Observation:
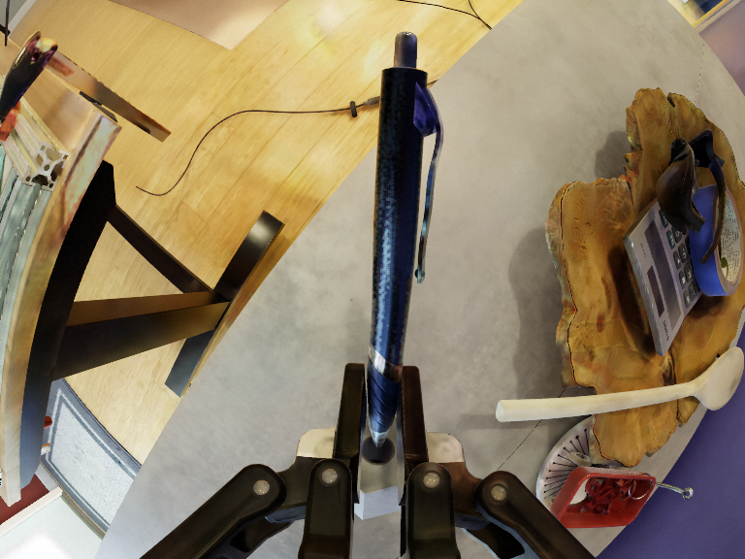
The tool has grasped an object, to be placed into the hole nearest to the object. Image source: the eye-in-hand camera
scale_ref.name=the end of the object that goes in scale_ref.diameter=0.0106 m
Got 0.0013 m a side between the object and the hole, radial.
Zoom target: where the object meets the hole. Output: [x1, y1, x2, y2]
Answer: [310, 380, 410, 480]
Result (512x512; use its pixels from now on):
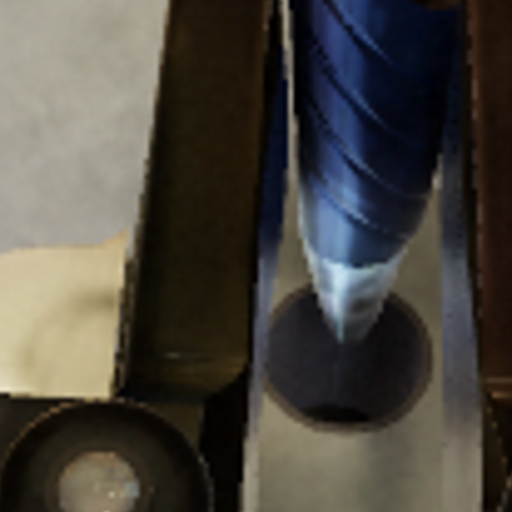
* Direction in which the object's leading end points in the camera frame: [-0.04, 0.89, 0.45]
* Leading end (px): (349, 331)
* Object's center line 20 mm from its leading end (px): (362, 184)
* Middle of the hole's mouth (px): (343, 355)
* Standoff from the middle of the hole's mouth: 1.5 mm
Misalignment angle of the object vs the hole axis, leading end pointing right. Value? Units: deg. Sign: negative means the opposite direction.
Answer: 1
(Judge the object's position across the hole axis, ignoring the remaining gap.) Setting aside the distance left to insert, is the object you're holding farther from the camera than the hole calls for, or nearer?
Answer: Farther
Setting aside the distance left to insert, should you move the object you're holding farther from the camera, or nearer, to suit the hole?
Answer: Nearer
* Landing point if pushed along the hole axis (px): (347, 338)
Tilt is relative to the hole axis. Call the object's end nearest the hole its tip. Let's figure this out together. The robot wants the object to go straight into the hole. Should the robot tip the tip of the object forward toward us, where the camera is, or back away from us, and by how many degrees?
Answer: Back away from us, 7 degrees.
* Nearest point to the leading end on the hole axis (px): (344, 347)
